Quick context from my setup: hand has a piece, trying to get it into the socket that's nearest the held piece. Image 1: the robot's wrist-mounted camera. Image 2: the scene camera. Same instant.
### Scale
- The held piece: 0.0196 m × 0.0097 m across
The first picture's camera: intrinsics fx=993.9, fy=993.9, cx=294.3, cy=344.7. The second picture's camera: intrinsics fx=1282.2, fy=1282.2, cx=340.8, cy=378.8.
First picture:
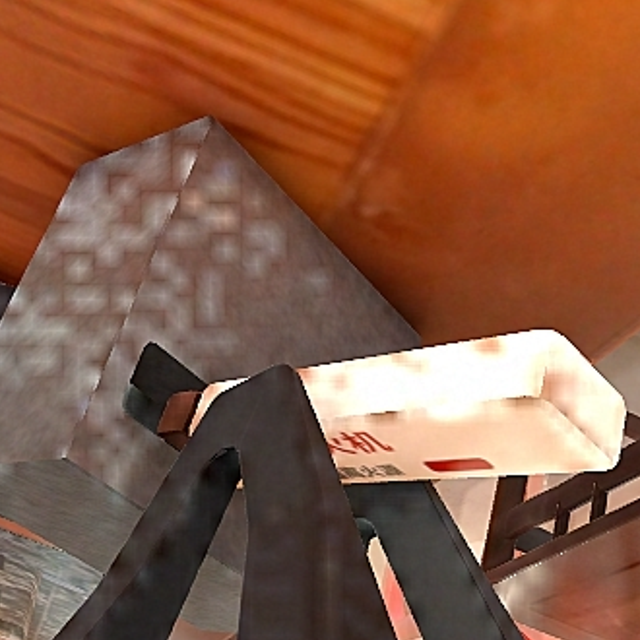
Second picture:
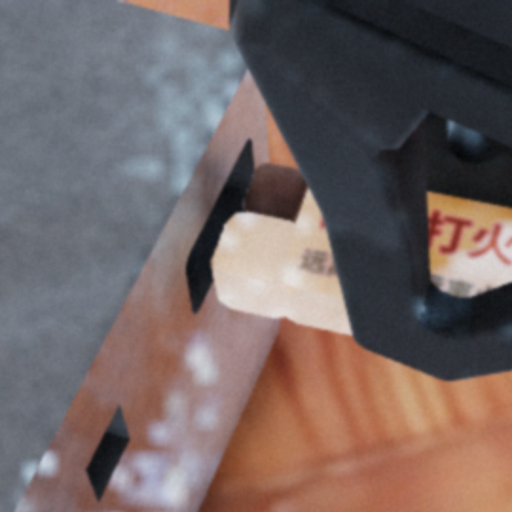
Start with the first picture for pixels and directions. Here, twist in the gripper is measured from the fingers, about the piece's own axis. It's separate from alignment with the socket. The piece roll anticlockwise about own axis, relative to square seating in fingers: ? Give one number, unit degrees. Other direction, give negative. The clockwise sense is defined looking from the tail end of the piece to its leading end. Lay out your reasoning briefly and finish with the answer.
Across its leading end, its midline runs from (188,466) to (207,416)
Square in the fingers, that would run from (188,465) to (207,416)
So it's rolled about 1° anticlockwise
=> +1
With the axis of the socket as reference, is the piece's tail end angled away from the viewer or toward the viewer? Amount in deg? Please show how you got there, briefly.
If it were straight, the piece would be seen about 44° from end-on
It's seen about 39° from end-on
Its tail end leans 44 - 39 = 5° toward the viewer, so its leading end points away from the viewer
=> 5 deg toward
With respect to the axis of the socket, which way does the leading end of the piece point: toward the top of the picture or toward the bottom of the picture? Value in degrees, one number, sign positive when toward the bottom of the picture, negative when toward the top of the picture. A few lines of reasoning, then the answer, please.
Leading end at (198,440)
50 mm back along its center line: (436,415)
If it were straight, that would be at (453,417)
The difference has a component of 4.0 px toward the top of the picture
At about 7.46 px/mm, that's 4.0 / 7.46 = 0.5 mm
Its tail end leans asin(0.5 / 50) = 1° that way, so its leading end points toward the bottom of the picture
=> +1
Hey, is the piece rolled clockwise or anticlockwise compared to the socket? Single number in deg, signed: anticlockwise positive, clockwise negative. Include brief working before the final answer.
Across its leading end, its midline runs from (188,466) to (207,416)
Matched to the socket, that would run from (188,465) to (207,416)
So it's rolled about 1° anticlockwise
=> +1
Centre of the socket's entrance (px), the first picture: (181,408)
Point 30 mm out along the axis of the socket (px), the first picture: (317,391)
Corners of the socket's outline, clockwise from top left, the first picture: (148,336), (237,408), (213,476), (118,407)
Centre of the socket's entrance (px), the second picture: (222,226)
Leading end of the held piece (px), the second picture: (231,230)
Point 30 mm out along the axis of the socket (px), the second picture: (428,287)
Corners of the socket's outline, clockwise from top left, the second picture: (251,131), (256,193), (193,320), (184,263)
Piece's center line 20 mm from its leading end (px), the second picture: (375,261)
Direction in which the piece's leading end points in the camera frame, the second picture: [-0.96, -0.22, 0.16]
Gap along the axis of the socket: 3.0 mm
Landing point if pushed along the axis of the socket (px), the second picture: (210,224)
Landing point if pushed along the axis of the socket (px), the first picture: (185,441)
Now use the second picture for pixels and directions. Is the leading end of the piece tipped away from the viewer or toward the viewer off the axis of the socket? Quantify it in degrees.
1 deg toward
